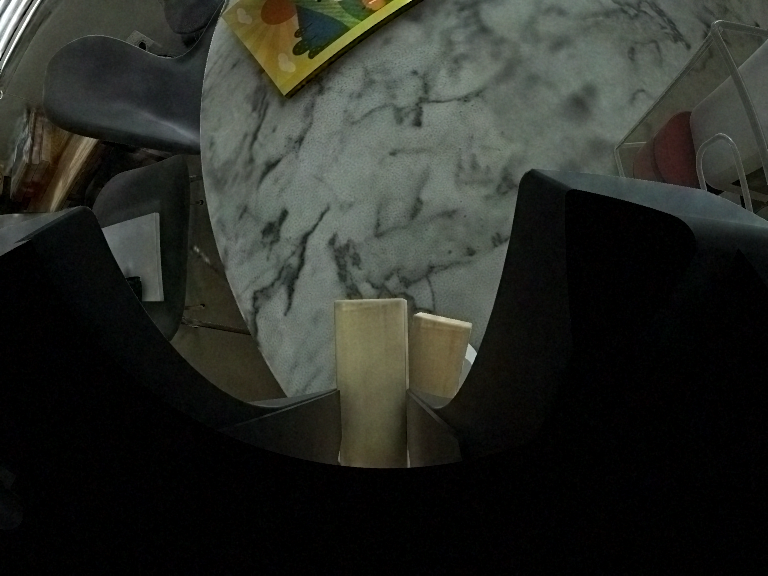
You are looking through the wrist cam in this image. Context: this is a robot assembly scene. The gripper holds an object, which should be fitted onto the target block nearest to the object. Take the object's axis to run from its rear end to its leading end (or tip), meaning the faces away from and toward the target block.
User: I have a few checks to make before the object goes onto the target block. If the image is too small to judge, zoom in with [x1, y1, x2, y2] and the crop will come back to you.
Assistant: [190, 100, 600, 510]
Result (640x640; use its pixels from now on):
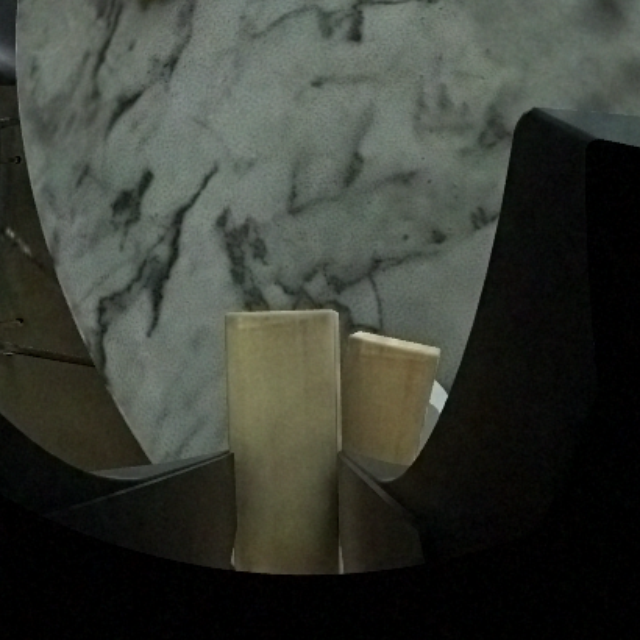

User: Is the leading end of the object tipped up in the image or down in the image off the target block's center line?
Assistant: Down

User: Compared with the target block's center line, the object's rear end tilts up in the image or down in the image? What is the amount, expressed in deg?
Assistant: Up, 5°

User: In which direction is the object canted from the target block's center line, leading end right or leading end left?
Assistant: Left

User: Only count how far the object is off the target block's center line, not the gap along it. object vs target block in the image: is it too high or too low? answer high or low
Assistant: high

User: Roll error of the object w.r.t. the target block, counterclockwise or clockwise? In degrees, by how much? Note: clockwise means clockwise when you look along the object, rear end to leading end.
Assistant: Counterclockwise, 13°

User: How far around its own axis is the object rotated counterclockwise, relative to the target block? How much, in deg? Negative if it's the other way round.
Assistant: 13

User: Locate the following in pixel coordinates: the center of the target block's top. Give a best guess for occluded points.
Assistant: (363, 478)

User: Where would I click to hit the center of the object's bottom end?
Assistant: (292, 466)

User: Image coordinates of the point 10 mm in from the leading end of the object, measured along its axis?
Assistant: (285, 476)

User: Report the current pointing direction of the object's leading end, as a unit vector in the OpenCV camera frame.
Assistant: [0.13, 0.07, 0.99]

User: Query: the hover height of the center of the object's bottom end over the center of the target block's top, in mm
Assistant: 19 mm

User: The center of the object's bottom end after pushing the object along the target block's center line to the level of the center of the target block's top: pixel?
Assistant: (313, 446)

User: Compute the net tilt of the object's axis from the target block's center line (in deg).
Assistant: 11°
